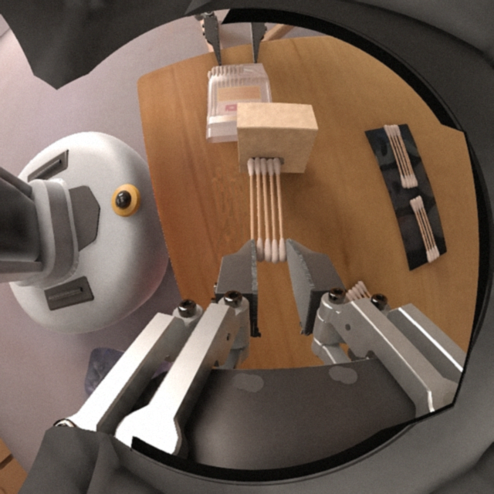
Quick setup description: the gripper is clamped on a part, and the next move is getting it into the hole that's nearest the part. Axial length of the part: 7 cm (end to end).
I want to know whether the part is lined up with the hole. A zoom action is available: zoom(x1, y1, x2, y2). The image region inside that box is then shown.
zoom(190, 110, 350, 270)
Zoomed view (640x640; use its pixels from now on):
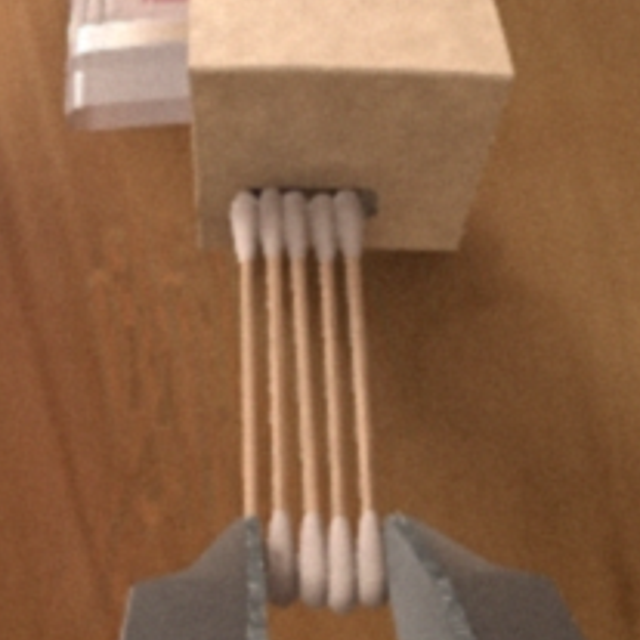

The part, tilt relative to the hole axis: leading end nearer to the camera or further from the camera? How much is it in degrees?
Nearer, 1°

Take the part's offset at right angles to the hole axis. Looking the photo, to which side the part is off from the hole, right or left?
Left

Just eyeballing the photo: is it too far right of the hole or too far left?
It's too far left.

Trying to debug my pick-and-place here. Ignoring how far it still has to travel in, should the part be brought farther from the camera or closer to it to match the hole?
Farther

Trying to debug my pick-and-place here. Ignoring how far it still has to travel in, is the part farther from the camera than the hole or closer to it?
Closer

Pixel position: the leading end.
[297, 192]

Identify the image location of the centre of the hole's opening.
[309, 205]

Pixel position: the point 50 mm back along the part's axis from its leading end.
[310, 475]

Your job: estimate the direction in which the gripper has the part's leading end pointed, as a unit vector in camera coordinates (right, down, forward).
[-0.01, -0.96, 0.30]

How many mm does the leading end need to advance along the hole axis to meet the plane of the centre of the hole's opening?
1.0 mm

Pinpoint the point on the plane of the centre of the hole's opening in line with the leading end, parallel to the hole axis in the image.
[297, 187]

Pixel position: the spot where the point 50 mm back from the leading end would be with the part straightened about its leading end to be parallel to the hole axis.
[314, 473]
